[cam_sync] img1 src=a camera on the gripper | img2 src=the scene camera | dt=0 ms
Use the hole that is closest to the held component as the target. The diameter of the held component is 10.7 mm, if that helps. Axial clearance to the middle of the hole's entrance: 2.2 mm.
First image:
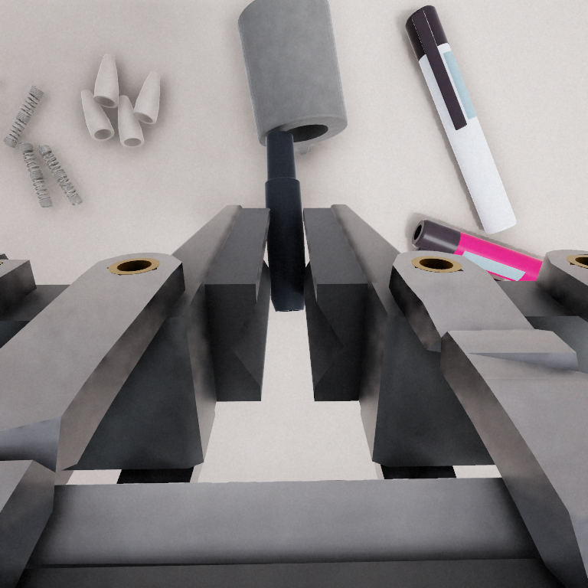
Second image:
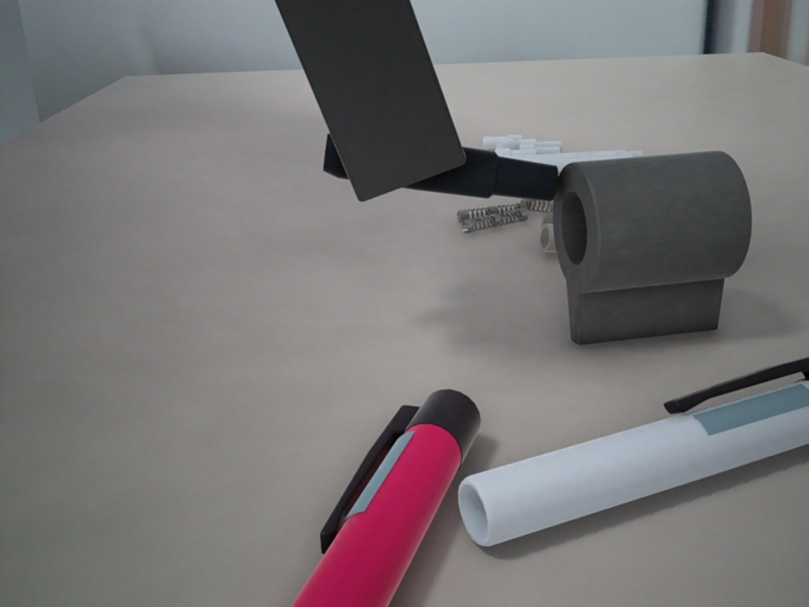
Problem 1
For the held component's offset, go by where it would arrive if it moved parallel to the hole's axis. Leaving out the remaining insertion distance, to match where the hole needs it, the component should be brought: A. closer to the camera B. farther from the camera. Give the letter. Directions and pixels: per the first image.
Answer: B
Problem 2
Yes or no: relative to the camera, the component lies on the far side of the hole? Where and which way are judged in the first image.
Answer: No
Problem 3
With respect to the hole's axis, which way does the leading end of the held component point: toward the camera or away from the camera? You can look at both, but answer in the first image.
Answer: away
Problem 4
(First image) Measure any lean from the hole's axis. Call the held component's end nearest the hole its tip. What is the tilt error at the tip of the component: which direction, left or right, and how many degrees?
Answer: Right, 6.0°
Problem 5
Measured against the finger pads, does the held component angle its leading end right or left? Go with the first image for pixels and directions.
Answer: left
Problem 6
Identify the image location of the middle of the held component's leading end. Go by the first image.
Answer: [279, 137]
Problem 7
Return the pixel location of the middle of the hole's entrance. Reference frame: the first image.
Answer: [303, 134]
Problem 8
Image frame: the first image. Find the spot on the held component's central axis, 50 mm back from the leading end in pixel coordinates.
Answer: [289, 309]
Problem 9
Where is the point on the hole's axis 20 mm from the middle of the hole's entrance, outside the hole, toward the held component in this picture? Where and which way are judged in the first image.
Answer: [314, 198]
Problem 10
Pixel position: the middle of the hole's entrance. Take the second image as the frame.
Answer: [573, 228]
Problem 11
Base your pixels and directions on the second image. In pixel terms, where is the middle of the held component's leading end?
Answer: [553, 183]
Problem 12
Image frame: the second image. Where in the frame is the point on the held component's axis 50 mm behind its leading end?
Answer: [327, 152]
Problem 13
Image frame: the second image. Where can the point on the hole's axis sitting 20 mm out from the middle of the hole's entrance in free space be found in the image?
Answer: [484, 236]
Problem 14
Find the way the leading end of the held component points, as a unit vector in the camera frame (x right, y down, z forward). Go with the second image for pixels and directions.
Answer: [0.99, 0.12, 0.11]
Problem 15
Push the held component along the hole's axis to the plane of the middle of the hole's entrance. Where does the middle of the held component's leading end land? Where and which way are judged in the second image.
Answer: [562, 182]
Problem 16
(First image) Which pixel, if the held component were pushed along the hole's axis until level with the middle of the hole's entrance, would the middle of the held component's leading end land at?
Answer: [278, 129]
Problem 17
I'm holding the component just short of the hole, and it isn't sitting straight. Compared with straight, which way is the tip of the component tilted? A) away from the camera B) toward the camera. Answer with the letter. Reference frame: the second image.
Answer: B
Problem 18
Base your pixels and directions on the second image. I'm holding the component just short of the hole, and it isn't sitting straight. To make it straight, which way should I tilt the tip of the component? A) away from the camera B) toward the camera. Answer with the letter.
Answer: A
